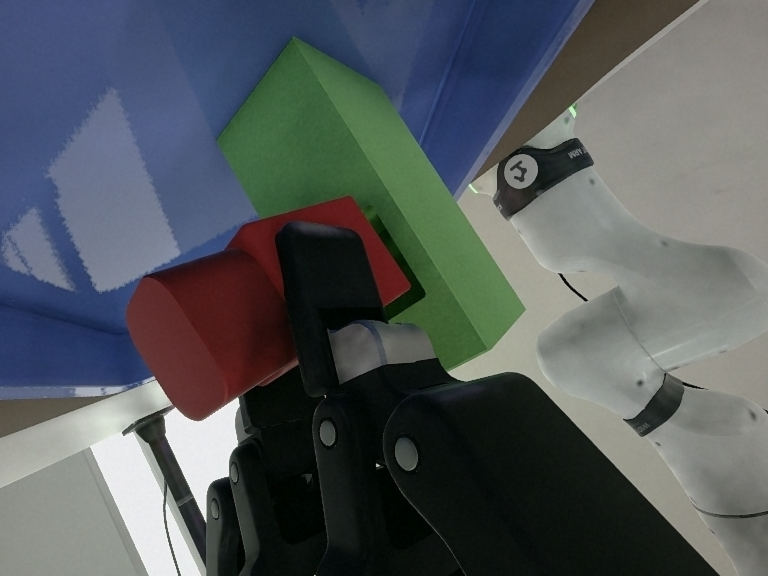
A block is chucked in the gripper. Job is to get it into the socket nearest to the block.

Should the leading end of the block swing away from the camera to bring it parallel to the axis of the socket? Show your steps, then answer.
If it were straight, the block would be seen about 34° from end-on
It's seen about 43° from end-on
Its back end leans 43 - 34 = 9° away from the camera, so its leading end points towards the camera
=> yes
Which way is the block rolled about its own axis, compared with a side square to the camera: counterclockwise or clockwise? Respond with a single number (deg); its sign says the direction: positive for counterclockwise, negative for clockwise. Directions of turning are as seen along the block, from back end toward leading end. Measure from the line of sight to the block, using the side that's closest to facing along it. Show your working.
Across its leading end, its midline runs from (321, 223) to (378, 309)
Square to the camera, that would run from (326, 219) to (372, 312)
So it's rolled about 10° counterclockwise
=> 10
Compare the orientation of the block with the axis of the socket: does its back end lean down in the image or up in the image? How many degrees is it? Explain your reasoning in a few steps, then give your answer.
Leading end at (349, 266)
50 mm back along its center line: (203, 338)
If it were straight, that would be at (209, 294)
The difference has a component of 42.4 px down in the image
At about 4.89 px/mm, that's 42.4 / 4.89 = 8.7 mm
Its back end leans asin(8.7 / 50) = 10° that way, so its leading end points up in the image
=> 10 degrees down
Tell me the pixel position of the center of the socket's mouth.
(360, 277)
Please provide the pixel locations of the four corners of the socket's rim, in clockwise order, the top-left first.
(303, 261), (370, 202), (427, 295), (351, 344)
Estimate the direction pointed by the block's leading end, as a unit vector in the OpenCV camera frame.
[0.55, -0.34, 0.76]
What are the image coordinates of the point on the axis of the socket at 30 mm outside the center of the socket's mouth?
(297, 292)
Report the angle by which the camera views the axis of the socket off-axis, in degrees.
33
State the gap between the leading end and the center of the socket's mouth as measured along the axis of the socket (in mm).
5.5
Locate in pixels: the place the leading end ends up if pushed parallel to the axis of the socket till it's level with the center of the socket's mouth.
(359, 264)
